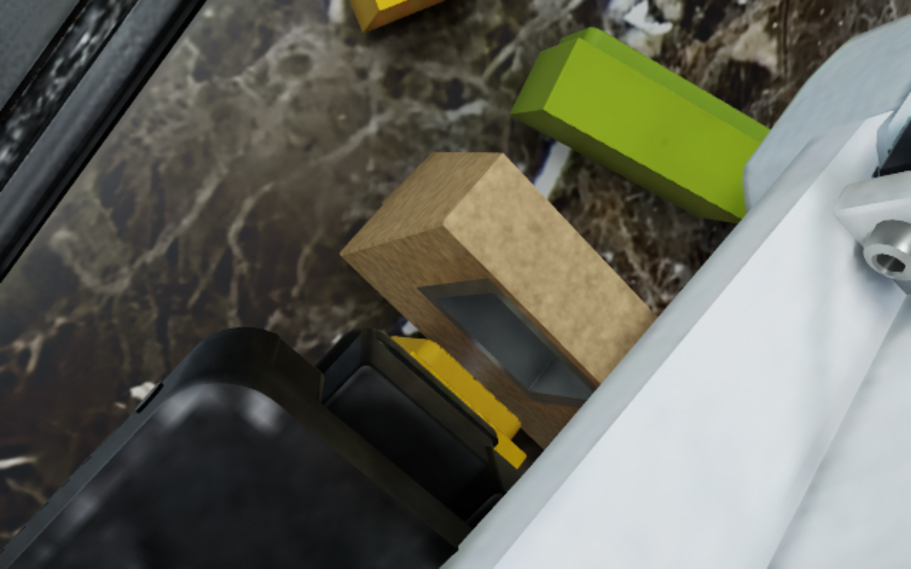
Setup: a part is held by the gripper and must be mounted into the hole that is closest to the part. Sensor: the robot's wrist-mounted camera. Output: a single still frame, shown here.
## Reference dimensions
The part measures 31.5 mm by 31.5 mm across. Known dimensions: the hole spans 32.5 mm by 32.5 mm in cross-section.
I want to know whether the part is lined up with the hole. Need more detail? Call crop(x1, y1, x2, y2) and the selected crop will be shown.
crop(290, 150, 660, 520)
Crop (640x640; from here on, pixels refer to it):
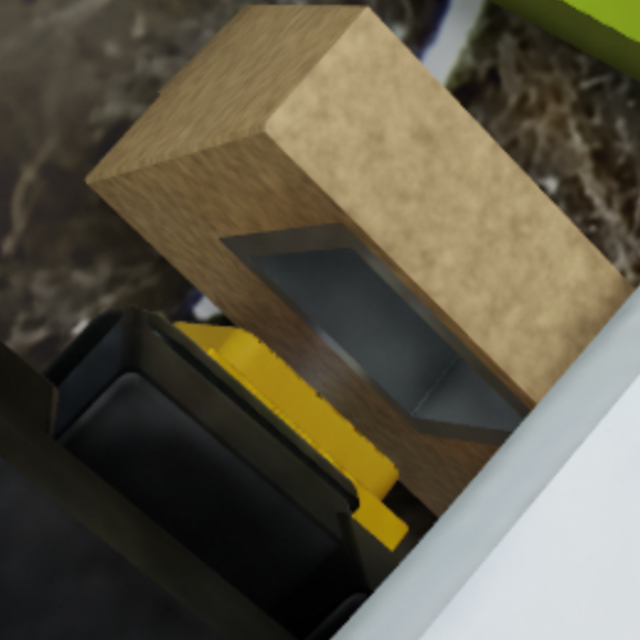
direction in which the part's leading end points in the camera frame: [0.61, -0.74, 0.28]
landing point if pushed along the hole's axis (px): (357, 305)
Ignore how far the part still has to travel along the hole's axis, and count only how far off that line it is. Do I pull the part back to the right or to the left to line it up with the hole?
right
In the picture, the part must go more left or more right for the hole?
More right
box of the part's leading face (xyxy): [168, 319, 411, 478]
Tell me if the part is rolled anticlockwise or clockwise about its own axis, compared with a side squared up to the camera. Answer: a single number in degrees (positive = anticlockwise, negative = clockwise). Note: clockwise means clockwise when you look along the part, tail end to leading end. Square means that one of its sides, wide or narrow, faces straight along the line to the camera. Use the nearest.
-21
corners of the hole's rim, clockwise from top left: (247, 256), (351, 247), (540, 435), (413, 417)
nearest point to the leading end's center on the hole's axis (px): (314, 429)
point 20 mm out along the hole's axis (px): (285, 465)
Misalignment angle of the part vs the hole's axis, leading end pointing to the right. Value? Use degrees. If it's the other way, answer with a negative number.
-1
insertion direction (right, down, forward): [0.62, -0.73, 0.29]
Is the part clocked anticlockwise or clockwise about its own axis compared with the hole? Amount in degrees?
clockwise, 1°
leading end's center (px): (284, 395)
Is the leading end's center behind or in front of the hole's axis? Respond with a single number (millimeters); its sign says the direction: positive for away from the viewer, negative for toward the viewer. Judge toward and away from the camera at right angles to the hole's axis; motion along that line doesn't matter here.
-4.4
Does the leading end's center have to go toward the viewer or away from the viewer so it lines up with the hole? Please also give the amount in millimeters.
away, 4.4 mm
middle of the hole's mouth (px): (385, 340)
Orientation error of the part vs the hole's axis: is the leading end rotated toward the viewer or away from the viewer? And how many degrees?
toward, 1°
